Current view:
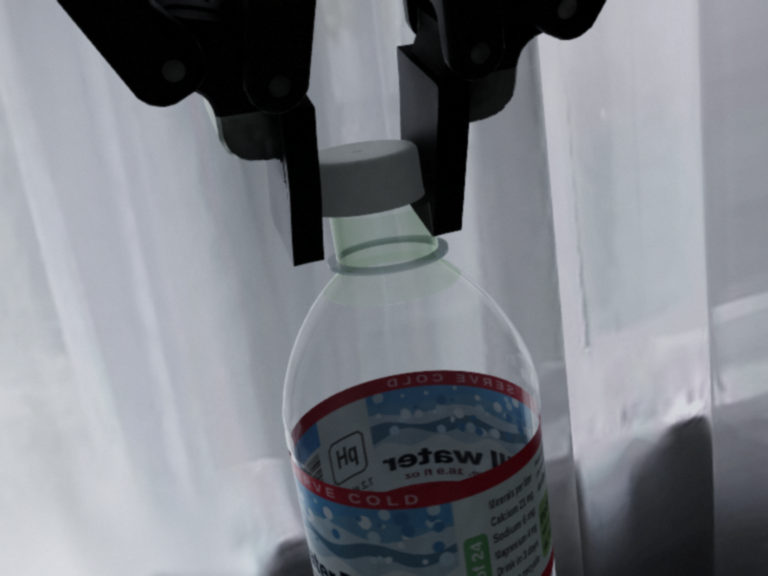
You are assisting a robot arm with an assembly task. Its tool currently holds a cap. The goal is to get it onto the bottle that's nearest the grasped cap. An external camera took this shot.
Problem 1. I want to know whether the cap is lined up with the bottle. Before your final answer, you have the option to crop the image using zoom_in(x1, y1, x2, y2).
zoom_in(240, 70, 500, 330)
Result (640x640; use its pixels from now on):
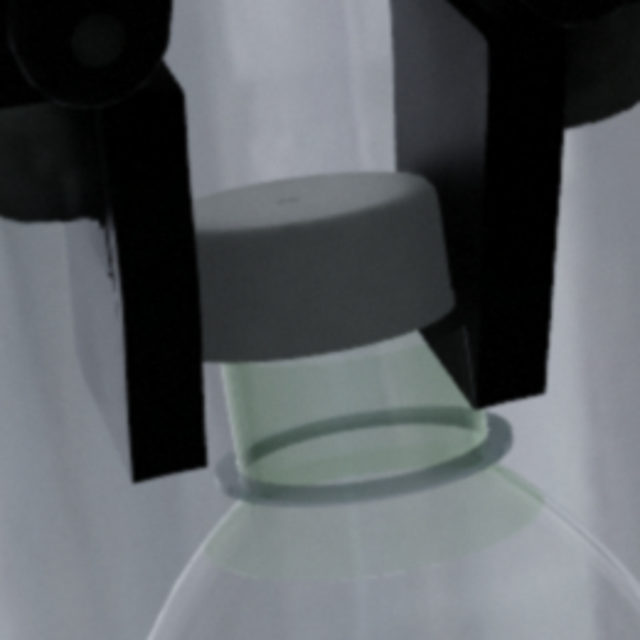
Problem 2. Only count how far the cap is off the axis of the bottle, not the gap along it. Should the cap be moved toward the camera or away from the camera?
away from the camera
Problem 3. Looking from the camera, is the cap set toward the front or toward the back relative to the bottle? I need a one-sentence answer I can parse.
It is set toward the front.
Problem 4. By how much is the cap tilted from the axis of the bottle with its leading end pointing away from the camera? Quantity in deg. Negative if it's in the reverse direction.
1
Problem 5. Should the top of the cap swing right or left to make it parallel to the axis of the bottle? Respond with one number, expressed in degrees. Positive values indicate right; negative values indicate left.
0
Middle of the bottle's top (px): [362, 445]
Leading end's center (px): [306, 320]
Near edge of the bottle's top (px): [369, 486]
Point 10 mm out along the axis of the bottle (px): [347, 342]
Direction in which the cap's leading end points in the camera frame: [0.14, 0.94, 0.32]
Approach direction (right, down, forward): [0.14, 0.94, 0.30]
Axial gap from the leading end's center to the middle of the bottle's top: 13 mm
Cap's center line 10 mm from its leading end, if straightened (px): [290, 213]
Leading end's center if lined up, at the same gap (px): [342, 312]
